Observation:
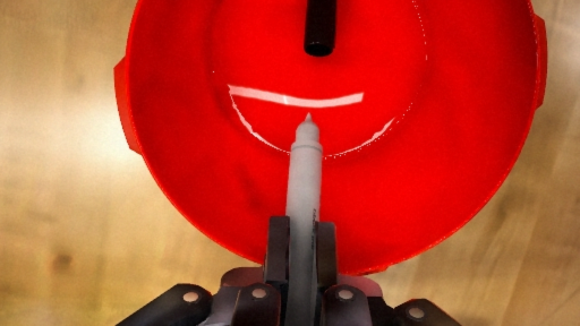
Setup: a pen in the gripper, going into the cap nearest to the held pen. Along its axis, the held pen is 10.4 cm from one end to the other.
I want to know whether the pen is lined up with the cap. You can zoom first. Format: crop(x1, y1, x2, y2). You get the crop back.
crop(200, 30, 410, 240)
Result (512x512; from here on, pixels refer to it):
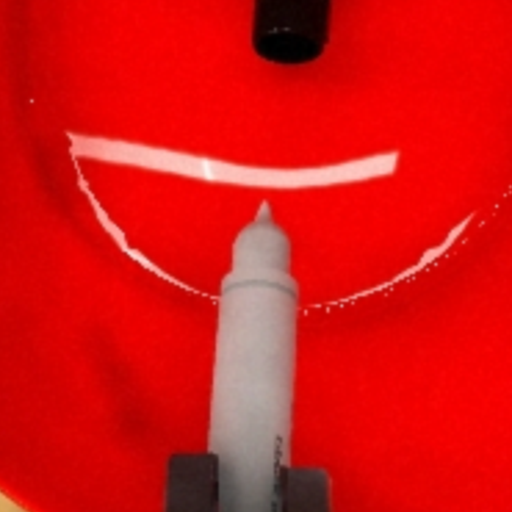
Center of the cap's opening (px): (288, 48)
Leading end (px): (265, 202)
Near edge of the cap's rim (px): (289, 32)
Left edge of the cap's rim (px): (256, 46)
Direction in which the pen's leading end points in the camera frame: [0.07, -0.88, 0.47]
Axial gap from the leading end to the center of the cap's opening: 28.0 mm
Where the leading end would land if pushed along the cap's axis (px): (276, 39)

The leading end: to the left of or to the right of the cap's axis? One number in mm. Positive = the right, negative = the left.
-2.0

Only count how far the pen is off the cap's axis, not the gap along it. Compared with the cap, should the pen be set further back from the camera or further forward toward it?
Further back

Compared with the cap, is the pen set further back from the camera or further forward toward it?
Further forward

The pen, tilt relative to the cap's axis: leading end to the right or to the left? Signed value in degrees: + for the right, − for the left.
-0.3

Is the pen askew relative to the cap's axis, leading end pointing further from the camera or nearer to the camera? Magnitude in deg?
11.0° further

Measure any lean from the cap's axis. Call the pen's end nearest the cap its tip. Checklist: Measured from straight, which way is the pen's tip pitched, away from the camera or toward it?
The tip is pitched 11.0° away from the camera.
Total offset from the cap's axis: 3.2 mm
